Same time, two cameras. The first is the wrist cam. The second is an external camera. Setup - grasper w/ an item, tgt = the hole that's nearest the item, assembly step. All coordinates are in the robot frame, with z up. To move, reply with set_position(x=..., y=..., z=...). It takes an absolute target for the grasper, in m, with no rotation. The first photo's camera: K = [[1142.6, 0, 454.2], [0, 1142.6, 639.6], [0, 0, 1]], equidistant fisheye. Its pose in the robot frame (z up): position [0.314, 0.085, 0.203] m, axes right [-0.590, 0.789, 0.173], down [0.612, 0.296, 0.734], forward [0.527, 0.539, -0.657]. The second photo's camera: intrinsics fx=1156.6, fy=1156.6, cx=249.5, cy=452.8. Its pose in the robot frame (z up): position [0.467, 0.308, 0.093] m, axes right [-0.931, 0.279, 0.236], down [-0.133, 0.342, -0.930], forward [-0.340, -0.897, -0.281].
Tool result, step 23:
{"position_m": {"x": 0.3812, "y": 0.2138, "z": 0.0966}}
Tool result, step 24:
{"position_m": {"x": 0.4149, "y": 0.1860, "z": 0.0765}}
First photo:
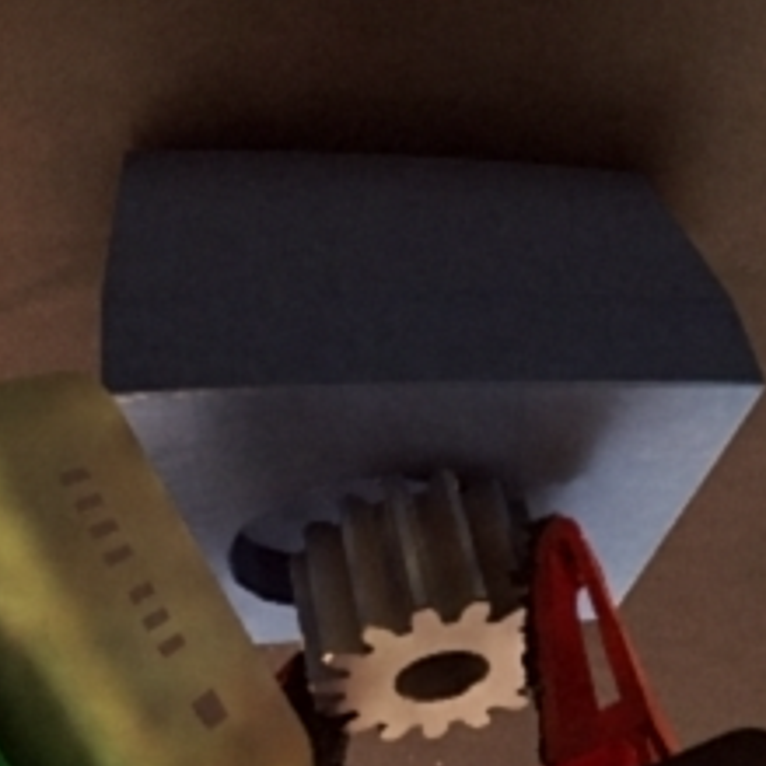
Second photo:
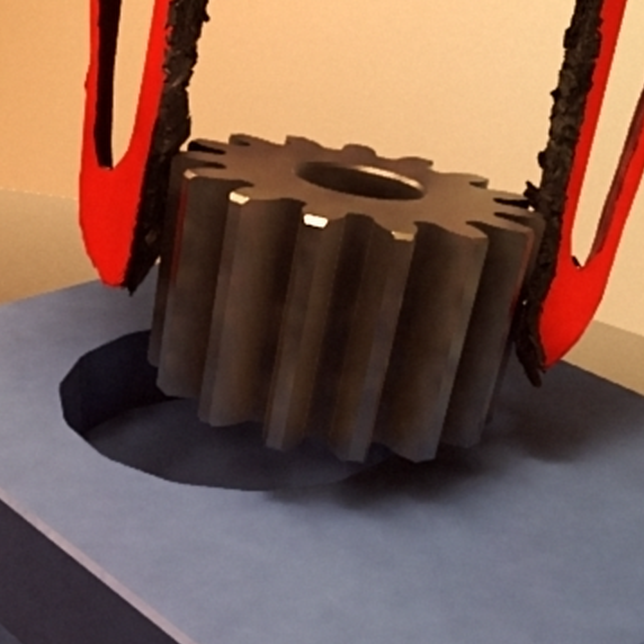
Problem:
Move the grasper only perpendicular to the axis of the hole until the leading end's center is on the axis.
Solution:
set_position(x=0.4237, y=0.1805, z=0.0755)

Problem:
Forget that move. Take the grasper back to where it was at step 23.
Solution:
set_position(x=0.3812, y=0.2138, z=0.0966)
